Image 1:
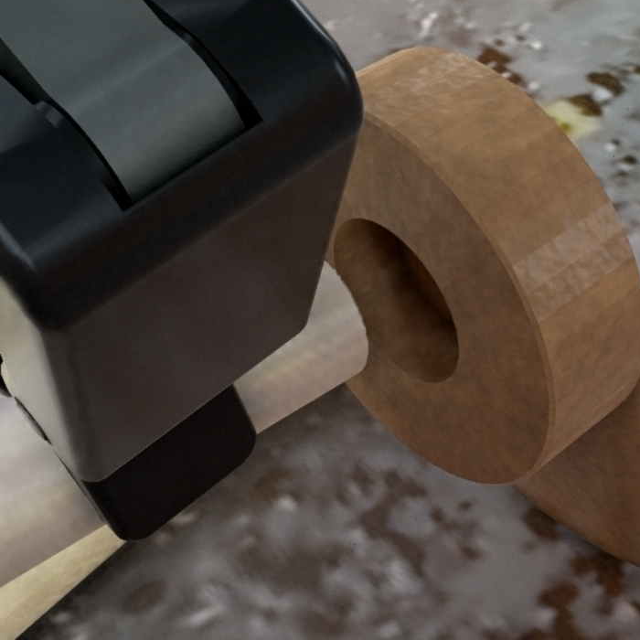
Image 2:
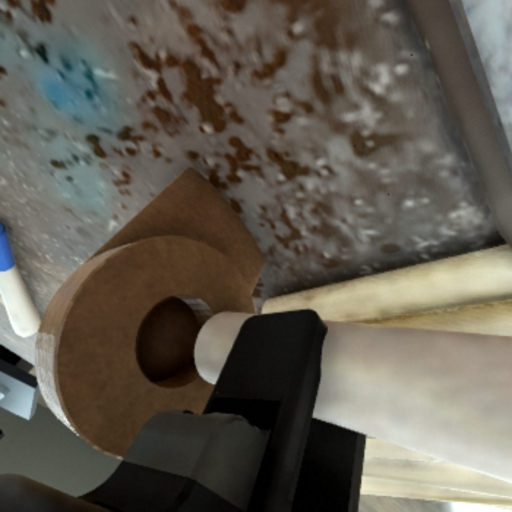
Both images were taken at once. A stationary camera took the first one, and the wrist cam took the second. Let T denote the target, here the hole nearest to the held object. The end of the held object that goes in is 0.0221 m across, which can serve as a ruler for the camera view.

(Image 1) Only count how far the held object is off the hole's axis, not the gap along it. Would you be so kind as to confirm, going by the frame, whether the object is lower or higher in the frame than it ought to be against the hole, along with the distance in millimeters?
Higher, 4.8 mm

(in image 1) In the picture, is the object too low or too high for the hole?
It's too high in the picture.

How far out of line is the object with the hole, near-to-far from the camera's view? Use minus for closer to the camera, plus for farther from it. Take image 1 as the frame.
+12.1 mm

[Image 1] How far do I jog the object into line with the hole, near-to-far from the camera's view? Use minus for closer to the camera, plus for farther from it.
-12.1 mm

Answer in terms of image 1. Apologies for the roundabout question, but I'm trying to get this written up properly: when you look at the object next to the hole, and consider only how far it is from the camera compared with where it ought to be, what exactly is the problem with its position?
It's too far from the camera

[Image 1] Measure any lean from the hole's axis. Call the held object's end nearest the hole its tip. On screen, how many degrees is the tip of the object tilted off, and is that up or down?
3°, down
